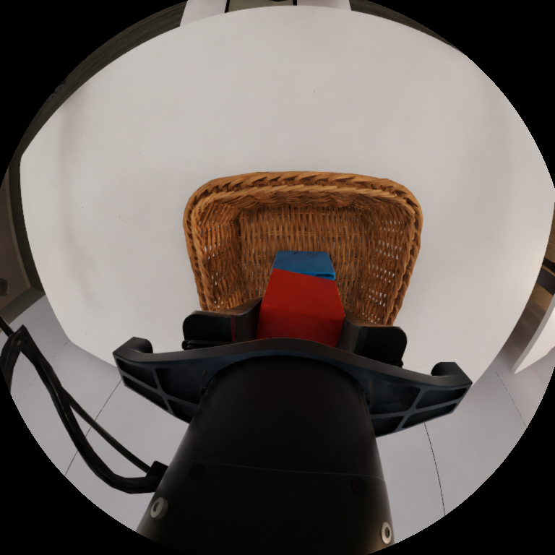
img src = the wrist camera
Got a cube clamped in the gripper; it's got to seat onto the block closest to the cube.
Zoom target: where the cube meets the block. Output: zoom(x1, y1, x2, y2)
zoom(230, 230, 370, 370)
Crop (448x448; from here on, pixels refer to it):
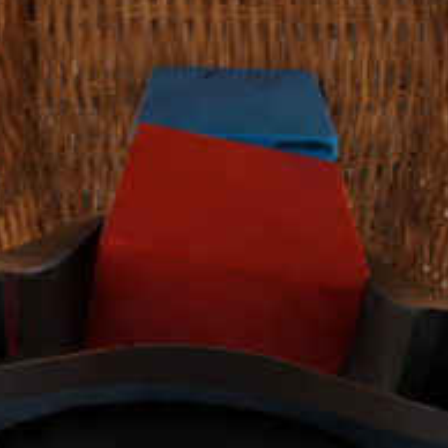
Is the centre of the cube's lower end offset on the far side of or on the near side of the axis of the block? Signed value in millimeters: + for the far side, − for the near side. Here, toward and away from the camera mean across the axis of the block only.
-0.2
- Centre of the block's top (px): [230, 224]
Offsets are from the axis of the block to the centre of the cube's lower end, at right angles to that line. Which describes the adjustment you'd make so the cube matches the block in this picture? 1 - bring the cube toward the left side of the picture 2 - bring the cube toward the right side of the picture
2
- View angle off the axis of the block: 33°
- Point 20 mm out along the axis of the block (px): [230, 271]
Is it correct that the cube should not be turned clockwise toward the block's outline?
Yes
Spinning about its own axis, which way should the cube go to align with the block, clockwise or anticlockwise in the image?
It should go anticlockwise.
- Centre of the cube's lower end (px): [217, 226]
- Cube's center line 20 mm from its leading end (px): [214, 274]
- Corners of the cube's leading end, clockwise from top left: [137, 119], [338, 161], [283, 315], [110, 281]
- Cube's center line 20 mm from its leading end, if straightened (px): [215, 274]
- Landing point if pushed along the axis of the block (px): [217, 223]
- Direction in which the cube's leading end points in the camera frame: [0.11, -0.45, 0.89]
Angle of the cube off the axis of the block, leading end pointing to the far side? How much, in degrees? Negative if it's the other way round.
0
